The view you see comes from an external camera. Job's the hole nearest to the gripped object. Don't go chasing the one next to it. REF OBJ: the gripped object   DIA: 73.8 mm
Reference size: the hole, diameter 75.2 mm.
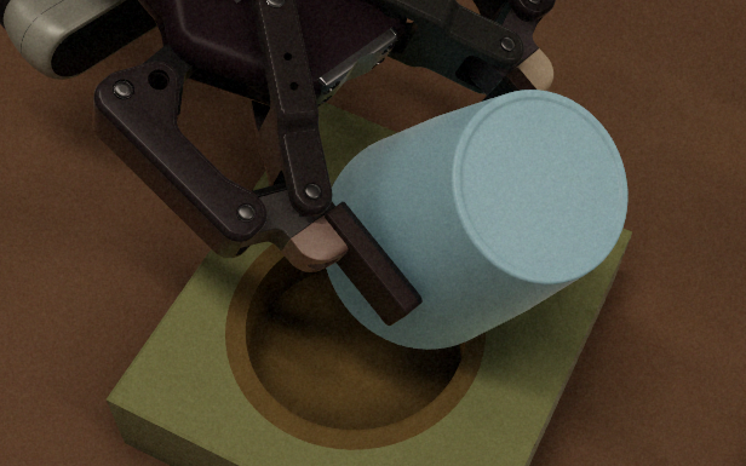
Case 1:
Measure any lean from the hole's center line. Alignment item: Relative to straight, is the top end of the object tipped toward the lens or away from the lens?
The top end is tipped 20° toward the lens.
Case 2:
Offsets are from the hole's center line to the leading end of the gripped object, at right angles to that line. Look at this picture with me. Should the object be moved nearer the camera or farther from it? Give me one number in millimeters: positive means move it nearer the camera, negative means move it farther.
+23.7 mm
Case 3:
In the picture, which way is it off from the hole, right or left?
right
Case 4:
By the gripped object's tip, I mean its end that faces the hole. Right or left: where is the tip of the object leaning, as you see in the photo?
left
